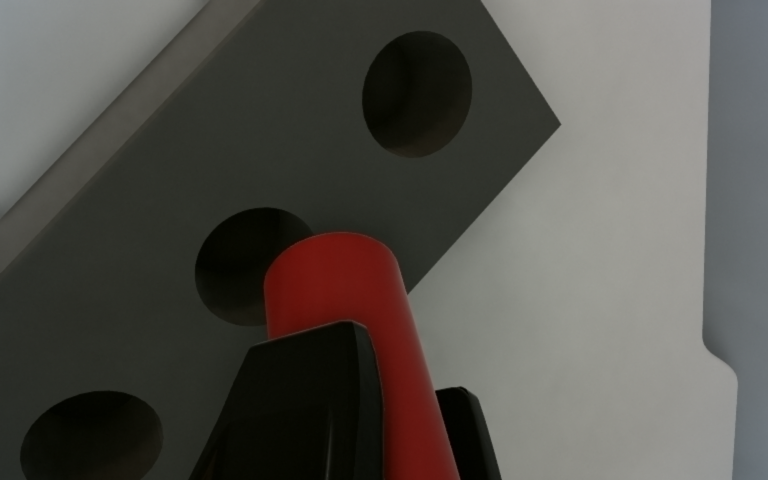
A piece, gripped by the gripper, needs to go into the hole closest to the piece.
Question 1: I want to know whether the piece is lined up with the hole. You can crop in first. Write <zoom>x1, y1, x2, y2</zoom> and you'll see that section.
<zoom>140, 100, 480, 440</zoom>
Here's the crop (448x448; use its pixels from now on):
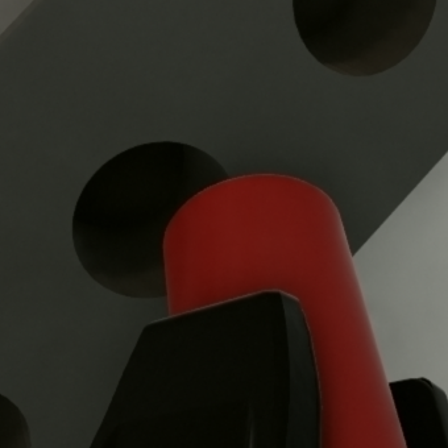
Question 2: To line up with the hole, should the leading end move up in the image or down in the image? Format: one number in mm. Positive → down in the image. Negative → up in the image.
3.7
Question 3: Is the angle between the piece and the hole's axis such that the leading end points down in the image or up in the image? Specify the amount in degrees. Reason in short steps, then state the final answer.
Leading end at (252, 232)
10 mm back along its center line: (262, 285)
If it were straight, that would be at (278, 259)
The difference has a component of 25.6 px down in the image
At about 6.22 px/mm, that's 25.6 / 6.22 = 4.1 mm
Its tail end leans asin(4.1 / 10) = 24° that way, so its leading end points up in the image
Answer: up, 24 degrees
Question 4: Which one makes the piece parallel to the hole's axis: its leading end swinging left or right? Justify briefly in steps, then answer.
Leading end at (252, 232)
10 mm back along its center line: (262, 285)
If it were straight, that would be at (278, 259)
The difference has a component of 13.7 px left
At about 6.63 px/mm, that's 13.7 / 6.63 = 2.1 mm
Its tail end leans asin(2.1 / 10) = 12° that way, so its leading end points right
Answer: left
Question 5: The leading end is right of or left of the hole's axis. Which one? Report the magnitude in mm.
right, 9.9 mm
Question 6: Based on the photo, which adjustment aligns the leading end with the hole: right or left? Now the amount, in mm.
left, 9.9 mm
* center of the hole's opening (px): (158, 222)
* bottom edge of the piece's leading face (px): (249, 286)
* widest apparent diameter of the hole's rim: 171 px
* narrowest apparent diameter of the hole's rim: 150 px
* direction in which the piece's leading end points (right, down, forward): [-0.20, -0.71, 0.67]
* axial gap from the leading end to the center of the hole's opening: 18.1 mm
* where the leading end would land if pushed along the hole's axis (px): (213, 192)
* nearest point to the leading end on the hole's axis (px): (191, 267)
